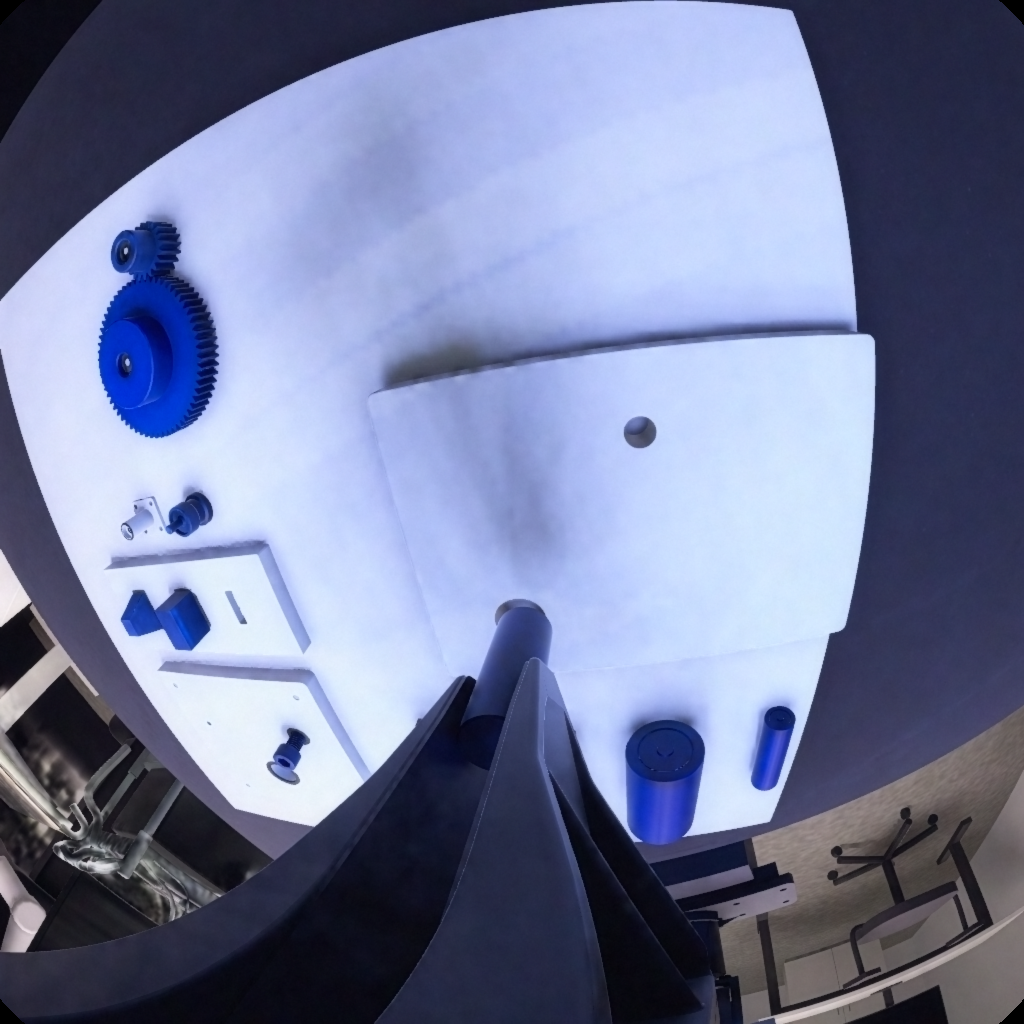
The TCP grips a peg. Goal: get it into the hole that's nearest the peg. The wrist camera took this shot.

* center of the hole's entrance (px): [520, 620]
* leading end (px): [524, 630]
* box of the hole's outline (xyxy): [494, 599, 546, 639]
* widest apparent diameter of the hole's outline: 51 px
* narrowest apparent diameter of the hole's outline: 40 px
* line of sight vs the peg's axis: 29.5°
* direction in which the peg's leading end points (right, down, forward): [0.14, -0.25, 0.96]
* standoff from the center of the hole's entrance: 19.6 mm
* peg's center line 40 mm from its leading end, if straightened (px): [509, 739]
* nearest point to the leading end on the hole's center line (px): [514, 659]
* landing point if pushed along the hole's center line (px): [530, 592]

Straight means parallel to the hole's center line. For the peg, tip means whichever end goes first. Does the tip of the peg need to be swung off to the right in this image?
No.

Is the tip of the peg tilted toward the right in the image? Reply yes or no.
yes

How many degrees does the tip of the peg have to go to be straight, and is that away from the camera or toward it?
9.4°, toward the camera

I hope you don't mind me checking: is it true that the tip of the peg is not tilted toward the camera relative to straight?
Yes

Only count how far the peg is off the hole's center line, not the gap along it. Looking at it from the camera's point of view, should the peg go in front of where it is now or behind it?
behind

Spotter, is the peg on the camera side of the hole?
Yes
